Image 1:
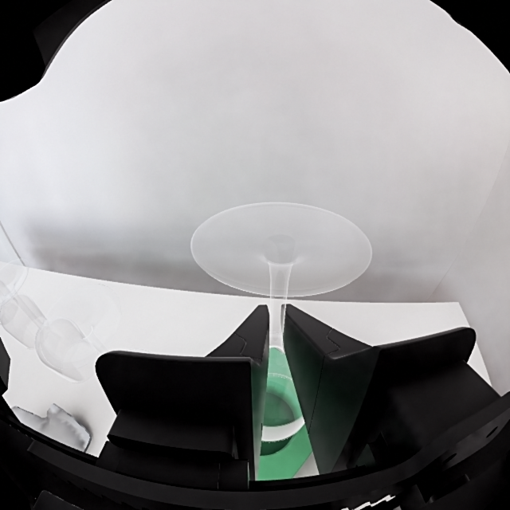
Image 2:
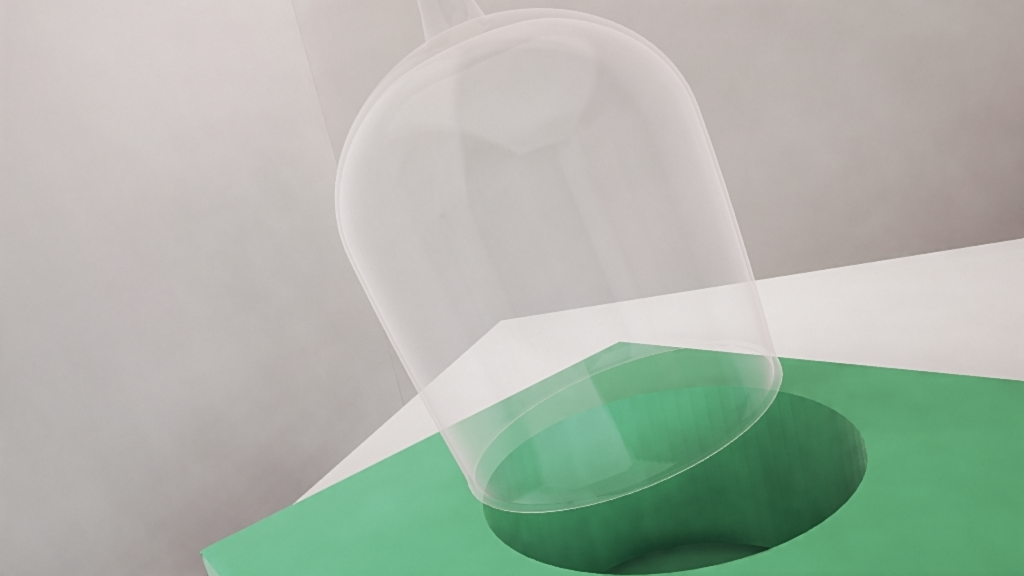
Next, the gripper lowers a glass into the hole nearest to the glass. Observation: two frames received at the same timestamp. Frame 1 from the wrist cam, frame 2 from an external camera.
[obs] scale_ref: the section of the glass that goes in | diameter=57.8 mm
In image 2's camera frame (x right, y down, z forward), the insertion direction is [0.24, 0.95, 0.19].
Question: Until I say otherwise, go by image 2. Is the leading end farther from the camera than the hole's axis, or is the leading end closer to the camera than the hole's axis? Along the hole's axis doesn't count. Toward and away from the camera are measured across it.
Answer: farther

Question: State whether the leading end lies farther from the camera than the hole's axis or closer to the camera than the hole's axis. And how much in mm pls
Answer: 7 mm farther

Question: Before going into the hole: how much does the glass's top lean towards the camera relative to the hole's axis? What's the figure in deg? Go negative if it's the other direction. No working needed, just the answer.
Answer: -1.0

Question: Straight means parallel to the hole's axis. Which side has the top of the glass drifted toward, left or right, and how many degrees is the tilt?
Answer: Left, 9.4°

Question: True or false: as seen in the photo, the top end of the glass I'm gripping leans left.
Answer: True
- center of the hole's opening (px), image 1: x=260, y=416
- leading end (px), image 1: x=269, y=406
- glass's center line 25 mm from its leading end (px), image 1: x=271, y=392
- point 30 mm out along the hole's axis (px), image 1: x=261, y=408
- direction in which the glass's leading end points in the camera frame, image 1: [0.00, 0.84, 0.54]
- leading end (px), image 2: x=618, y=418
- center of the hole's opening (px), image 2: x=662, y=459
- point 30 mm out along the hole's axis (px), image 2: x=623, y=278
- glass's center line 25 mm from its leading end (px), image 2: x=562, y=281
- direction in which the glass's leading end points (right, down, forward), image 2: [0.39, 0.91, 0.14]
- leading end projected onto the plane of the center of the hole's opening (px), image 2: x=625, y=447
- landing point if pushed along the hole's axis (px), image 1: x=268, y=408

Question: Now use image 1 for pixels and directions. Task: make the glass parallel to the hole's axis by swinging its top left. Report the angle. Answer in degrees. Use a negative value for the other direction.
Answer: -0.5

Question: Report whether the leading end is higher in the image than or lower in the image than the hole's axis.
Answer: higher

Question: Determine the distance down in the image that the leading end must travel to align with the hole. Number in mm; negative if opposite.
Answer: 6
